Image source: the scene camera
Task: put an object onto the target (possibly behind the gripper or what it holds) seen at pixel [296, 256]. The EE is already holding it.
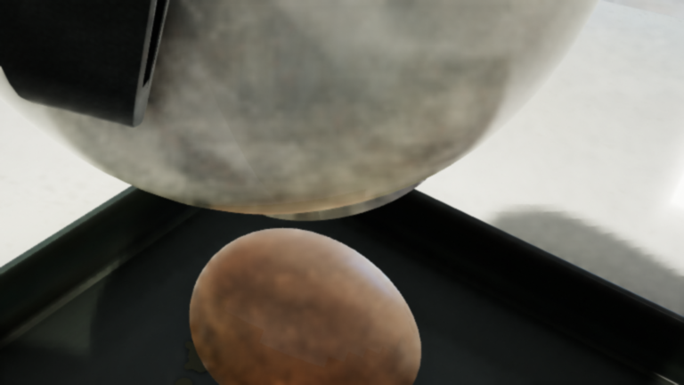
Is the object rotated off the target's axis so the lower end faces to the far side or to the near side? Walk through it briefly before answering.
If it were straight, the object would be seen about 55° from end-on
It's seen about 58° from end-on
Its tail end leans 58 - 55 = 3° to the far side, so its lower end points to the near side
Answer: near side
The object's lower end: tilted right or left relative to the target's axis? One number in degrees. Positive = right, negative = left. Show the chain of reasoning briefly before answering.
Lower end at (333, 148)
20 mm back along its center line: (314, 57)
If it were straight, that would be at (340, 58)
The difference has a component of 26.7 px left
At about 5.5 px/mm, that's 26.7 / 5.5 = 4.9 mm
Its tail end leans asin(4.9 / 20) = 14° that way, so its lower end points right
Answer: 14
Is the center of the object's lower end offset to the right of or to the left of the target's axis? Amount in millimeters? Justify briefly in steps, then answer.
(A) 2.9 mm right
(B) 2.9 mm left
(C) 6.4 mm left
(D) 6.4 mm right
Lower end at (333, 148), target at (296, 256)
Gap along the axis ≈ 29.8 mm
Pushed straight on, it lands at (325, 259)
Its miss has a component of 29.3 px right
Scale that way ≈ 4.57 px/mm
Offset = 29.3 / 4.57 = 6.4 mm
Answer: D
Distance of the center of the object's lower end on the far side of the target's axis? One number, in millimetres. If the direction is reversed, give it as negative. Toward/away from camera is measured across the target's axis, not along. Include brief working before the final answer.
Lower end at (333, 148), target at (296, 256)
Gap along the axis ≈ 29.8 mm
Pushed straight on, it lands at (325, 259)
Its miss has a component of 1.7 px to the near side
Scale that way ≈ 3.13 px/mm
Offset = 1.7 / 3.13 = 0.5 mm
Answer: -0.5
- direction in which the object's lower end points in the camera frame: [0.17, 0.80, 0.58]
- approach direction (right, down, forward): [-0.07, 0.78, 0.62]
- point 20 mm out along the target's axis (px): (299, 184)
